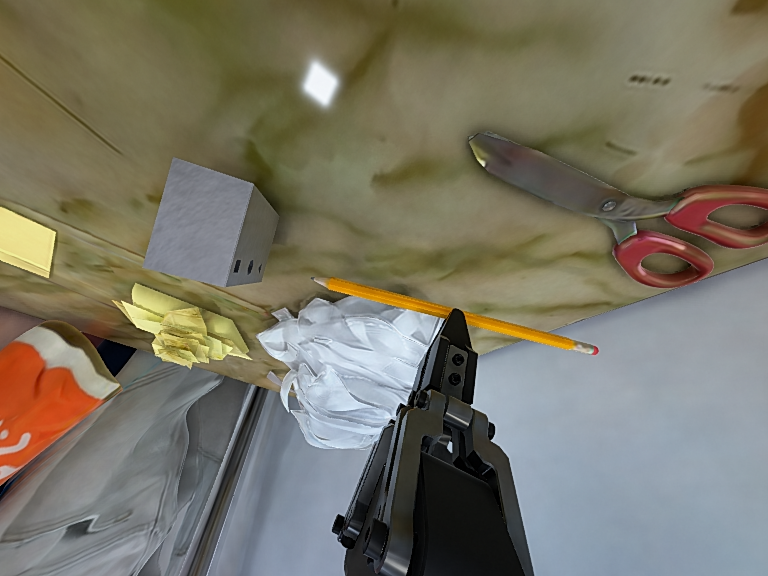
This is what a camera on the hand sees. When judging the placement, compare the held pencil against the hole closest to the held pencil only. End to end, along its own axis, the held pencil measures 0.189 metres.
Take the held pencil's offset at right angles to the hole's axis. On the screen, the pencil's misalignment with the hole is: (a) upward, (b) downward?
(a) upward

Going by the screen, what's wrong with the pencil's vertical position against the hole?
It's high

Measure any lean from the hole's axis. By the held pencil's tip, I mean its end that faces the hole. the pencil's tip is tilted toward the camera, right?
no
